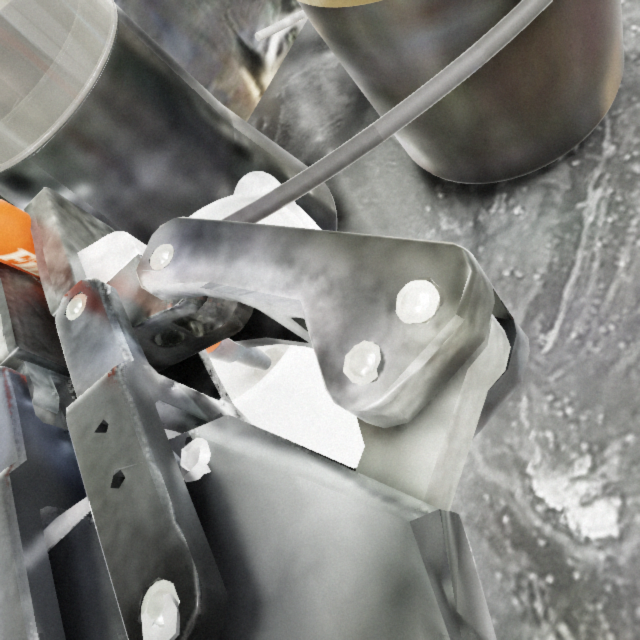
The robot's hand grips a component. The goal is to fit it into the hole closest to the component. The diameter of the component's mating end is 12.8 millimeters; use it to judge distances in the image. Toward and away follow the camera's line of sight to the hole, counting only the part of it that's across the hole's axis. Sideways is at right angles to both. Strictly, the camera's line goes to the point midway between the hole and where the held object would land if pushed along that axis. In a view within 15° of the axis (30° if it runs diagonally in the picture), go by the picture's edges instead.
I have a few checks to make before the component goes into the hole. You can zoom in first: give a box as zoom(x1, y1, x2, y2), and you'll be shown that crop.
zoom(210, 300, 330, 420)
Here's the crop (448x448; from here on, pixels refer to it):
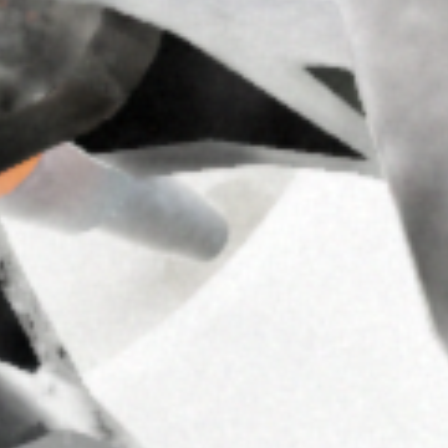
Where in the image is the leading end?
[219, 242]
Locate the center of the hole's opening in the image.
[227, 248]
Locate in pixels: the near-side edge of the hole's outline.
[277, 279]
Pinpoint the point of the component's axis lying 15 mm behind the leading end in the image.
[131, 198]
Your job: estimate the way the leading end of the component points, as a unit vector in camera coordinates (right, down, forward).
[0.46, 0.32, 0.83]
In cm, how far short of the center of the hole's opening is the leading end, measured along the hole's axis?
0.12 cm
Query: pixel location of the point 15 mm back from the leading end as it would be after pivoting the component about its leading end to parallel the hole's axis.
[127, 184]
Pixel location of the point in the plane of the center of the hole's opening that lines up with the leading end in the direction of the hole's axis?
[226, 246]
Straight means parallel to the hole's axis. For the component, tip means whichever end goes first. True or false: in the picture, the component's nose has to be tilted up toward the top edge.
False
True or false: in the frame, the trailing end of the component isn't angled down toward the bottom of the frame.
False
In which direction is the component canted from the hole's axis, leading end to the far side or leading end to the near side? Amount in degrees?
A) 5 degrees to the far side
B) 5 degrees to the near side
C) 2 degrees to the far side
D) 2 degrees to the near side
A
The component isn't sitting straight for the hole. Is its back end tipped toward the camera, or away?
Toward
